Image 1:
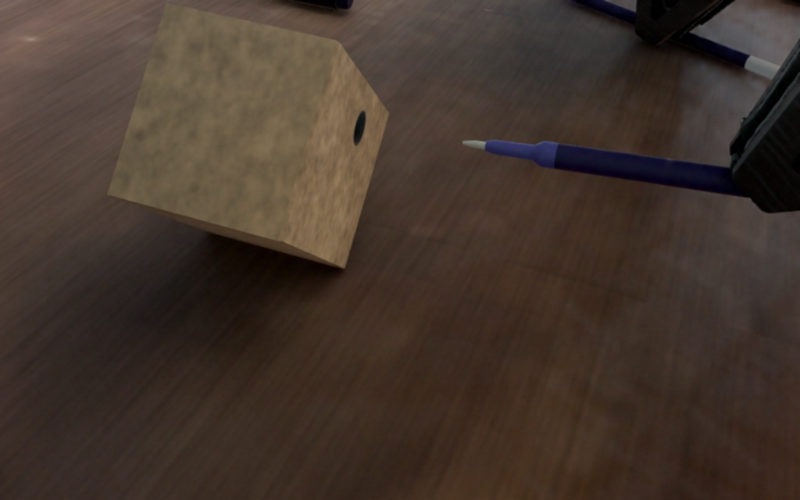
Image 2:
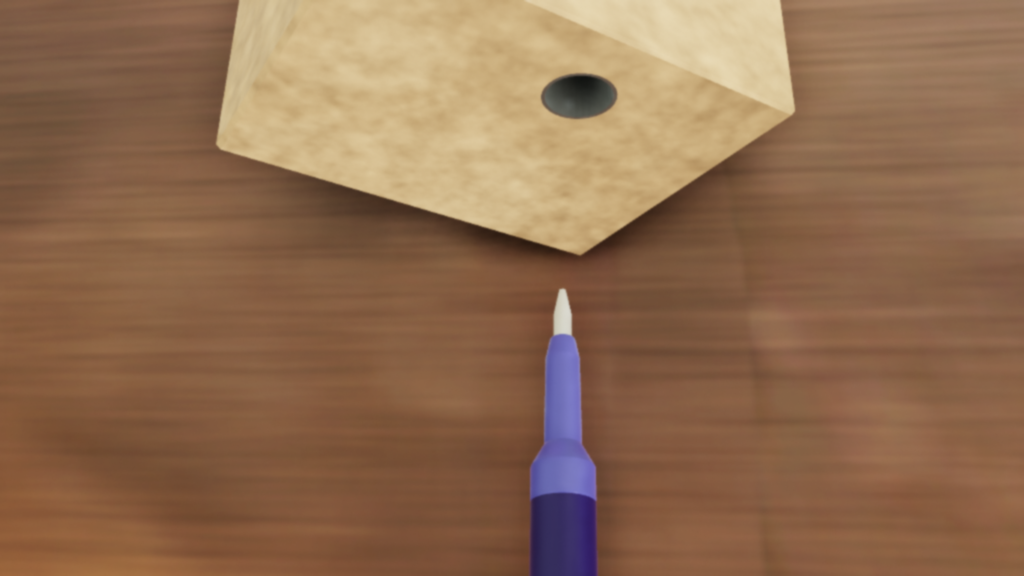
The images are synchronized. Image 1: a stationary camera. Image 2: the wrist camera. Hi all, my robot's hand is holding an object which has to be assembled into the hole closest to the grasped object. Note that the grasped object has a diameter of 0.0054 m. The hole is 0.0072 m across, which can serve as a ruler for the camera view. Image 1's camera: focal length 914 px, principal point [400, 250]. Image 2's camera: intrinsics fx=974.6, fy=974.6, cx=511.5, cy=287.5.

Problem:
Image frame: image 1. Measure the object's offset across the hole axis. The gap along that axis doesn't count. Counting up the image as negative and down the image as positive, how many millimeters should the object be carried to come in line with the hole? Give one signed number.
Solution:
+2.1 mm
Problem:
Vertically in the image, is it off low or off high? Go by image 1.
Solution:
High
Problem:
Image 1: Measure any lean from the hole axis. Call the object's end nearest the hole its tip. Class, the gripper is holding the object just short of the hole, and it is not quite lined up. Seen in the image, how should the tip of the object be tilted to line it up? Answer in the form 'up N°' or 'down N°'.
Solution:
up 5°
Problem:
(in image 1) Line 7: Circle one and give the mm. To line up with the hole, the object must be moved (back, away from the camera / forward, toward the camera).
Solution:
Back, away from the camera, 3.1 mm
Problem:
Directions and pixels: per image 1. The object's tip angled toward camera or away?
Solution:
away
